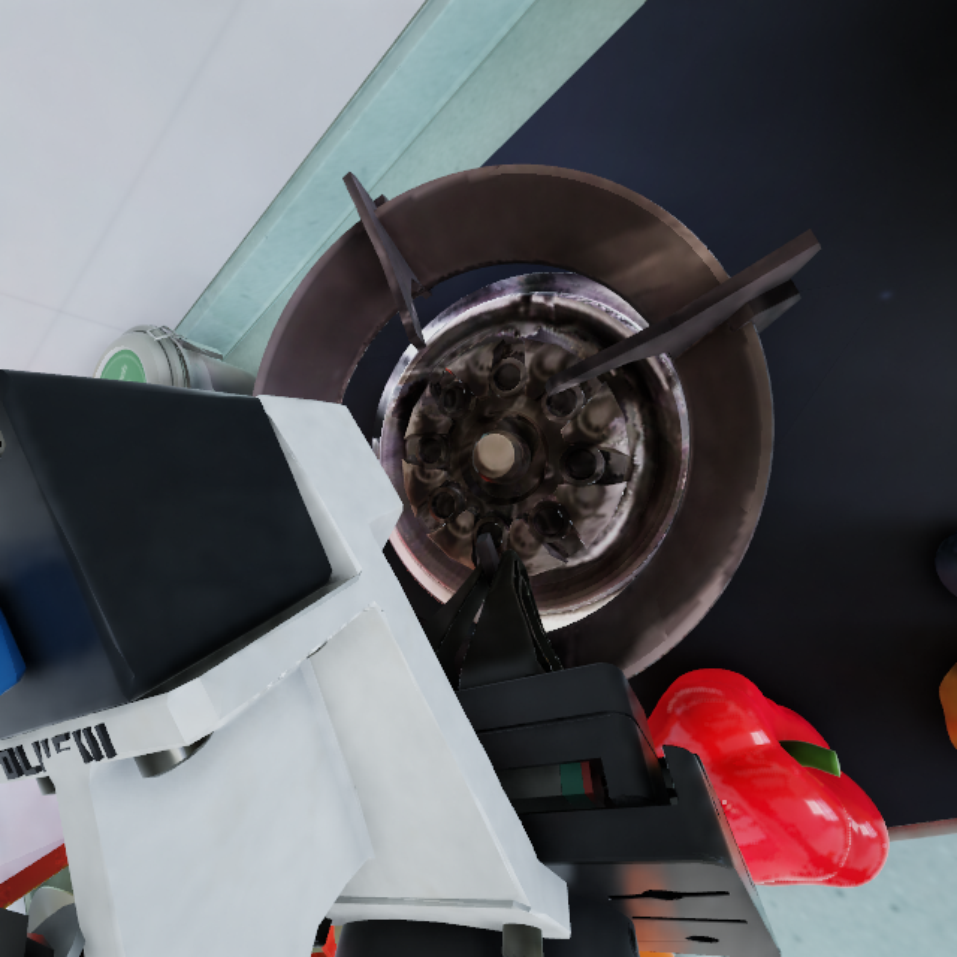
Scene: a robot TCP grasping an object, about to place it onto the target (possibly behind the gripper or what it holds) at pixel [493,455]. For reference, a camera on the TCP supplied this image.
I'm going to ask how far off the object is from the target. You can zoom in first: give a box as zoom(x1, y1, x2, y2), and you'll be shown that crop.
zoom(300, 100, 850, 650)
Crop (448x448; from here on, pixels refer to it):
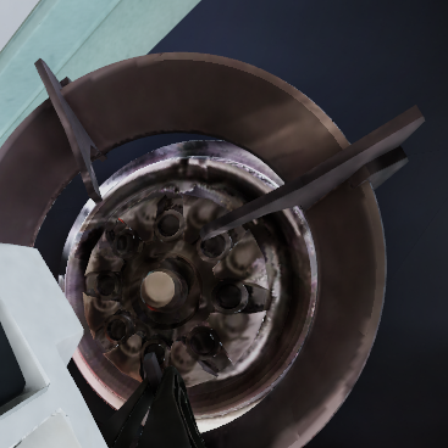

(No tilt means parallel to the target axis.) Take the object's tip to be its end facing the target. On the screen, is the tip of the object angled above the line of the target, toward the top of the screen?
No

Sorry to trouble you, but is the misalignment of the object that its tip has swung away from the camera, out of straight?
Yes

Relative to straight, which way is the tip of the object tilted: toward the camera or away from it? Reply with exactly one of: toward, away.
away
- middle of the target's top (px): [157, 289]
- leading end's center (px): [149, 284]
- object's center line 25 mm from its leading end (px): [135, 278]
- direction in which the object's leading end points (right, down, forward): [0.36, 0.06, 0.93]
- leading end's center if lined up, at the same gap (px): [152, 288]
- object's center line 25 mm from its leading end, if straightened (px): [133, 280]
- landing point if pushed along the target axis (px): [154, 285]
